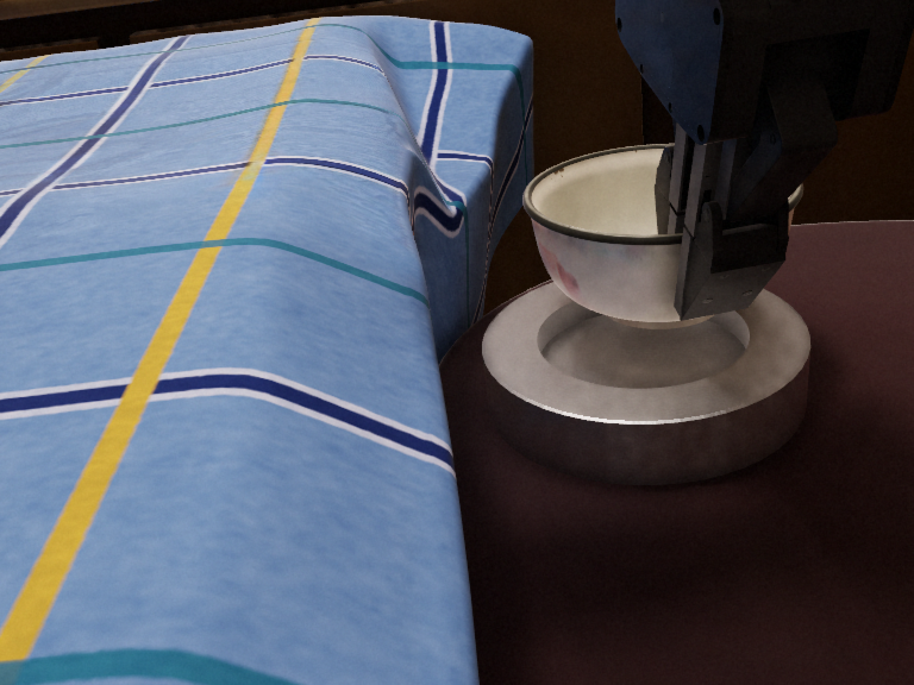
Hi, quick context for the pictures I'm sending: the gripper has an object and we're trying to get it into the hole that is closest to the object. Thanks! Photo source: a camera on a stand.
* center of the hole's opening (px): (641, 333)
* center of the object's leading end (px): (660, 300)
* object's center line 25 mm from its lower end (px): (659, 245)
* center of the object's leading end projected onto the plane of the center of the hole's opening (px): (660, 303)
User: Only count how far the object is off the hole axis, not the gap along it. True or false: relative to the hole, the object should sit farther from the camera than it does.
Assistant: False
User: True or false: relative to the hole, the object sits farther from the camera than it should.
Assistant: True
